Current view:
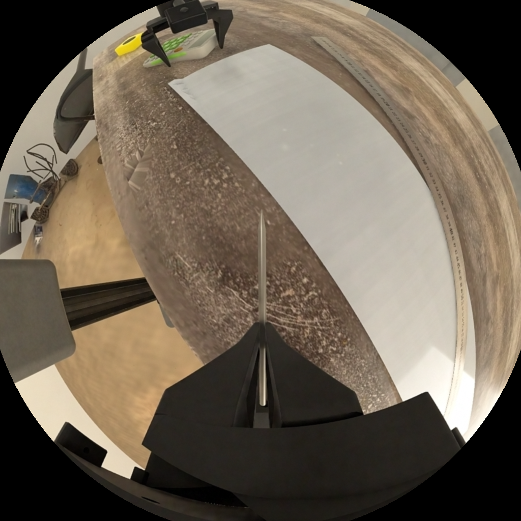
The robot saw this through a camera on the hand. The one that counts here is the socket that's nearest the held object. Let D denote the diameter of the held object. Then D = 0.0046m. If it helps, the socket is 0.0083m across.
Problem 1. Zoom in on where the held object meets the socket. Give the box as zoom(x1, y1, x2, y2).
zoom(230, 340, 330, 440)
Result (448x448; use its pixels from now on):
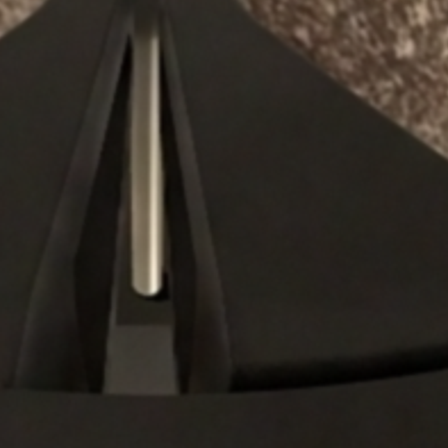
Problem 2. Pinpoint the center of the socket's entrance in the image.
x=159, y=286
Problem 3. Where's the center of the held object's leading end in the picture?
x=147, y=288
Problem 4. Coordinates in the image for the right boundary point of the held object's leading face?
x=161, y=287
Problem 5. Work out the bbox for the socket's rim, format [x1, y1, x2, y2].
[135, 271, 183, 302]
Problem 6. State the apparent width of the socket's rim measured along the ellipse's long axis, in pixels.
48 px
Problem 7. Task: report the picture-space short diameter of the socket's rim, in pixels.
30 px
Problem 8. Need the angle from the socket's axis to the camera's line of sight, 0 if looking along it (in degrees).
47 degrees
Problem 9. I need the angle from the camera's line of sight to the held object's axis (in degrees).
46 degrees
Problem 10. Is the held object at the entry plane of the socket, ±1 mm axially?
no
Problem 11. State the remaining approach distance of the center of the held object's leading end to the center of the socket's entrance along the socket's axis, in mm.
6.0 mm
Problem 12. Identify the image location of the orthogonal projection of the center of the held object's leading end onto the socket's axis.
x=158, y=262
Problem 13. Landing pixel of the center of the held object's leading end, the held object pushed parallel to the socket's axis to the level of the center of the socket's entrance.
x=148, y=312
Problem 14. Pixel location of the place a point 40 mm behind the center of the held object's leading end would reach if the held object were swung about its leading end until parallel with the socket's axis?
x=141, y=89
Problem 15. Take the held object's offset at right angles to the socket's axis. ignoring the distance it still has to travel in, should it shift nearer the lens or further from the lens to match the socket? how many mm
further from the lens, 6.7 mm
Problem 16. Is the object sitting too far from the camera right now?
No
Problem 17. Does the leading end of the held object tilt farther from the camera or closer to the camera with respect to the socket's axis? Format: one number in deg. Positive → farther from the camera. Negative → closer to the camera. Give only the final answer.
1
